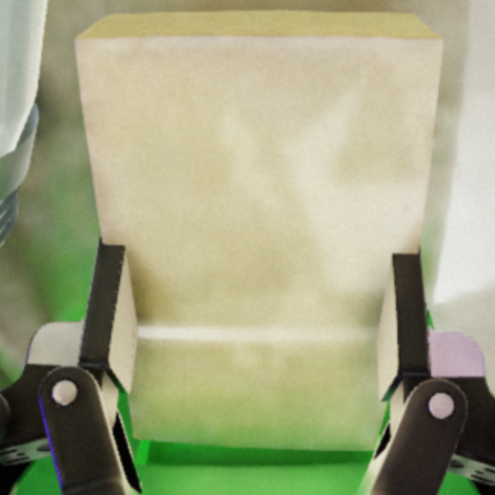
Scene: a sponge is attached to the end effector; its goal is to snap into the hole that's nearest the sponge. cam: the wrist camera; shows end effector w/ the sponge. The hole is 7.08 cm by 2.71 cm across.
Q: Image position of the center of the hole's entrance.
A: (259, 429)
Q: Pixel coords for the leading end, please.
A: (256, 418)
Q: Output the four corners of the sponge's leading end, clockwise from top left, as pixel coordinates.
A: (148, 383), (368, 391), (375, 451), (133, 441)
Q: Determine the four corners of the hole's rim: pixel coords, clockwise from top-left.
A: (149, 395), (373, 390), (383, 461), (134, 464)
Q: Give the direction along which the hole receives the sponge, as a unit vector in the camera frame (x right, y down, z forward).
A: [0.13, 0.87, 0.48]
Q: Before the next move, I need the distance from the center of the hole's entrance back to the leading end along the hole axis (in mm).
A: 5.7
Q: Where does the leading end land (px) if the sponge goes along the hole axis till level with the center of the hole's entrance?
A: (257, 430)
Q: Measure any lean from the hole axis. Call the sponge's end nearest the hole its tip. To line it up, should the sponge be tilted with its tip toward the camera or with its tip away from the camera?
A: Tilt it 3° with its tip away from the camera.
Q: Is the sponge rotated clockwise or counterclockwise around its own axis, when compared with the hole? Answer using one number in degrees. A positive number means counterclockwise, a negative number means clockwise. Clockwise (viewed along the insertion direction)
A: -1
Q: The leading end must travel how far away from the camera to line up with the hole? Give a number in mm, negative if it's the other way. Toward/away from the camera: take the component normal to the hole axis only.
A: 0.2
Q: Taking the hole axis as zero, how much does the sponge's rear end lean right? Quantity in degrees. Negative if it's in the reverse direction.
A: 4
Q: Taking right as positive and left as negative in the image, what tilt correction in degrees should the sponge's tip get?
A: 4°
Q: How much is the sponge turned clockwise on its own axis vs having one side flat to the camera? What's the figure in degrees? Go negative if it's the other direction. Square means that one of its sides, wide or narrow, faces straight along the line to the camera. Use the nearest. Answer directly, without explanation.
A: 1
